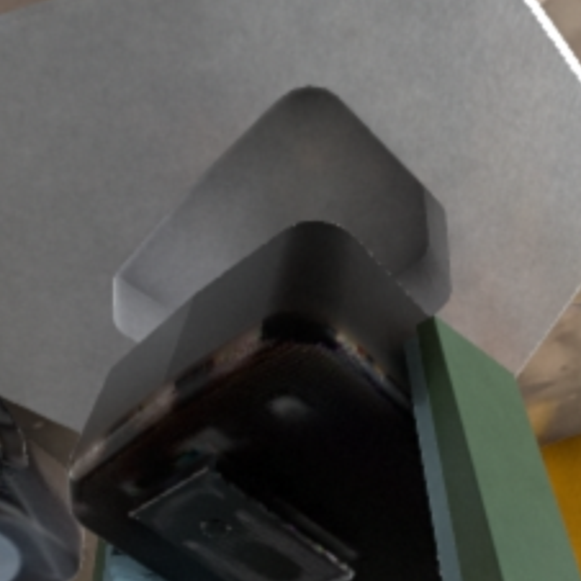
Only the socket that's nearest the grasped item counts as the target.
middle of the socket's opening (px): (291, 282)
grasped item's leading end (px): (298, 409)
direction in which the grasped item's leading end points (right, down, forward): [0.16, -0.67, 0.73]
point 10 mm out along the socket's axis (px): (298, 311)
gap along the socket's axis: 34.9 mm
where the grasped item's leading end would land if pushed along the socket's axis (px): (275, 299)
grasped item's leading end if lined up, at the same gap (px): (317, 392)
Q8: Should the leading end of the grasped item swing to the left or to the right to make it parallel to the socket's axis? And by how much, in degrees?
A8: left, 16 deg
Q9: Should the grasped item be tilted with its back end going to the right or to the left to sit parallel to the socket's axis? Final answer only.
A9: right
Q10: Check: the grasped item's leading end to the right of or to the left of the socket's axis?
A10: left
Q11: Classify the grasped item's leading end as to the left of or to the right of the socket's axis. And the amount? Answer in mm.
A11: left, 4.4 mm
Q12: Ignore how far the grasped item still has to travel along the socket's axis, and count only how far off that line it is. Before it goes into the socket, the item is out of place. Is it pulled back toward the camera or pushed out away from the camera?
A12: Pushed out
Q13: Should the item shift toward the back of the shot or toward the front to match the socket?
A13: Toward the front
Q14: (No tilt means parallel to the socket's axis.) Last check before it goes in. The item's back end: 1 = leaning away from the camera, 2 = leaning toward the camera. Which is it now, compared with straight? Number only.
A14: 2
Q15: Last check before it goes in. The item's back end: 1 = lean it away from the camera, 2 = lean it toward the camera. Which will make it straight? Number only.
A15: 1
